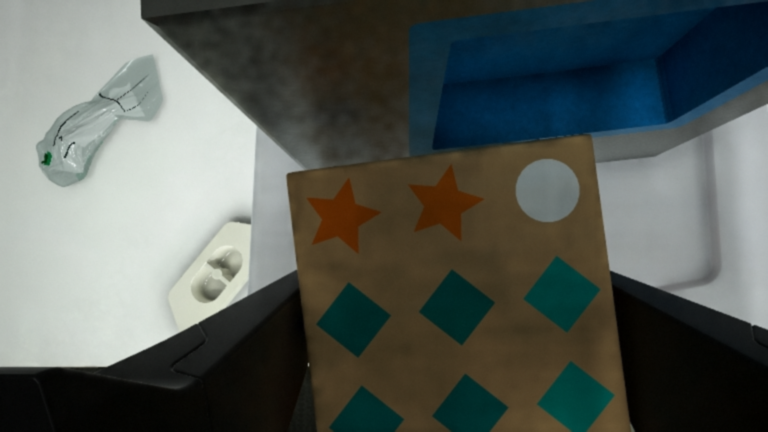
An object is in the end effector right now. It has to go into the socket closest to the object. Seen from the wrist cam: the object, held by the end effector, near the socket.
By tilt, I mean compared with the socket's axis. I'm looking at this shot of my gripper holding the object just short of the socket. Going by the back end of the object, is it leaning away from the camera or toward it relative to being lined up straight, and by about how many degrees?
Away from the camera, 5.6°
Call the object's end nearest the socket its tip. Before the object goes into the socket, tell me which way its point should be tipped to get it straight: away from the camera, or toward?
Away
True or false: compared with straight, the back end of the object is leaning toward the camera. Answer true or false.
false
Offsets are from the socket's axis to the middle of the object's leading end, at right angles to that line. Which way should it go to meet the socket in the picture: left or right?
Right
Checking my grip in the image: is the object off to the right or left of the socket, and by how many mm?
Left, 35.9 mm
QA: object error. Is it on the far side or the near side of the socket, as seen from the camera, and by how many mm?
Far side, 16.7 mm
